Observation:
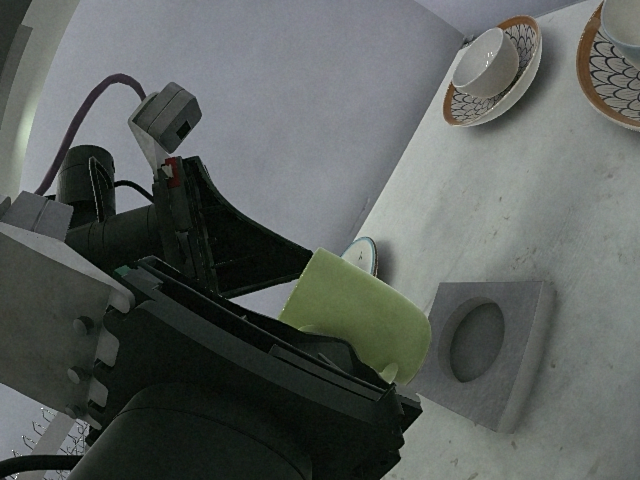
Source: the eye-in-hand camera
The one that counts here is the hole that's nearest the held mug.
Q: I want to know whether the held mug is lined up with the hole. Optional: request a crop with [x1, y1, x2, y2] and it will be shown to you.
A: [210, 120, 570, 480]
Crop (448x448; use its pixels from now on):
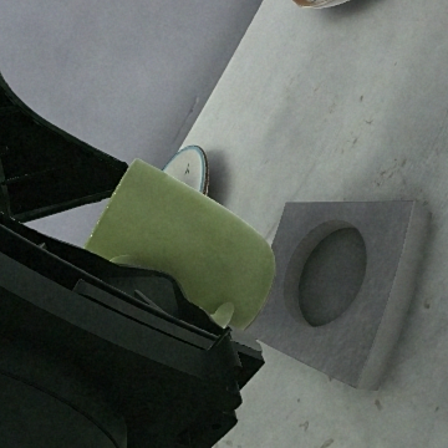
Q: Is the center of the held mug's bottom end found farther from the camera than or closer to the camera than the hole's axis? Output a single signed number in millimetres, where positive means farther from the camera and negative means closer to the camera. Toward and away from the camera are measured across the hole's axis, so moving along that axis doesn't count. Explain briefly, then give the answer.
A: Leading end at (250, 295), hole at (321, 272)
Gap along the axis ≈ 42.1 mm
Pushed straight in, it lands at (296, 310)
Its miss has a component of 9.4 px farther from the camera
Scale that way ≈ 1.01 px/mm
Offset = 9.4 / 1.01 = 9.3 mm
Final answer: 9.3
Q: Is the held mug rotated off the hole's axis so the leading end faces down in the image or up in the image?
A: Down
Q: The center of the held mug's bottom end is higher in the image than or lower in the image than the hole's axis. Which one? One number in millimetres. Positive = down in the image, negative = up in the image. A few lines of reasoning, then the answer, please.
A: Leading end at (250, 295), hole at (321, 272)
Gap along the axis ≈ 42.1 mm
Pushed straight in, it lands at (296, 310)
Its miss has a component of 44.5 px down in the image
Scale that way ≈ 1.51 px/mm
Offset = 44.5 / 1.51 = 29.5 mm
Final answer: 29.5
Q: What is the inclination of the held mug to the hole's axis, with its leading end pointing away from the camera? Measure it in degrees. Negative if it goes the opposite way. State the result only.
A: -15
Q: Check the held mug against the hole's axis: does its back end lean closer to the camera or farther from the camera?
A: Farther
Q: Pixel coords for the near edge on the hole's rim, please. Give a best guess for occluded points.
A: (362, 283)
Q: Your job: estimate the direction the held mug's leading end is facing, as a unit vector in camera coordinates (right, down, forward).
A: [0.88, 0.48, -0.05]
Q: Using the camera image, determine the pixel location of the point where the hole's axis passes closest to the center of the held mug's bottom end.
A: (277, 253)
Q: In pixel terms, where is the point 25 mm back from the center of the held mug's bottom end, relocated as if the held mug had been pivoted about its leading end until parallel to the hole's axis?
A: (218, 283)
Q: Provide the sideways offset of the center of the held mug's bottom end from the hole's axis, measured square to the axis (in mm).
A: 30.9
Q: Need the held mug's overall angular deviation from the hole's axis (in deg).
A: 15
